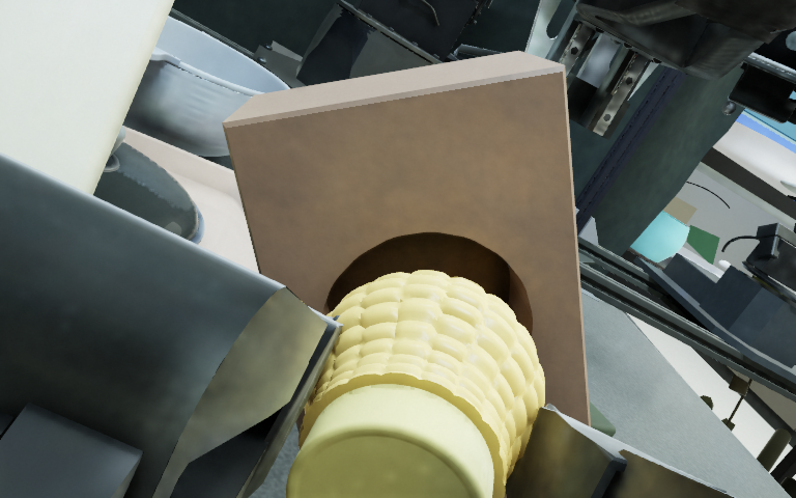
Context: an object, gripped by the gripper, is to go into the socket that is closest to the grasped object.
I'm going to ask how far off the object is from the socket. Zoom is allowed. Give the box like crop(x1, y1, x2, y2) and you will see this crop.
crop(290, 128, 660, 498)
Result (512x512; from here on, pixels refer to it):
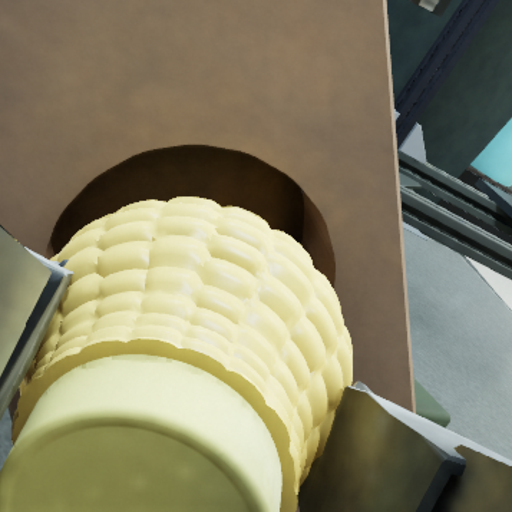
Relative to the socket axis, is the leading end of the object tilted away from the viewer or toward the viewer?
Away
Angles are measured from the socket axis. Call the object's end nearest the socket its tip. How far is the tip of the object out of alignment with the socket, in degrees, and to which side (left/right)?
13 degrees, right
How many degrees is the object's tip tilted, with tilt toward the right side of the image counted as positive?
13°
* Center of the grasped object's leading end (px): [190, 335]
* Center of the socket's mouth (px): [189, 285]
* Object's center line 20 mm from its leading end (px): [161, 429]
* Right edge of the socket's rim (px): [335, 259]
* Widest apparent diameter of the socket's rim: 296 px
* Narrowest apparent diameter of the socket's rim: 263 px
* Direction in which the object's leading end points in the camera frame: [0.19, -0.33, 0.93]
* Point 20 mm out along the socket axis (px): [203, 361]
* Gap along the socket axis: 14 mm
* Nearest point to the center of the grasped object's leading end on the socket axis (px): [198, 335]
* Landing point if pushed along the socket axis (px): [181, 285]
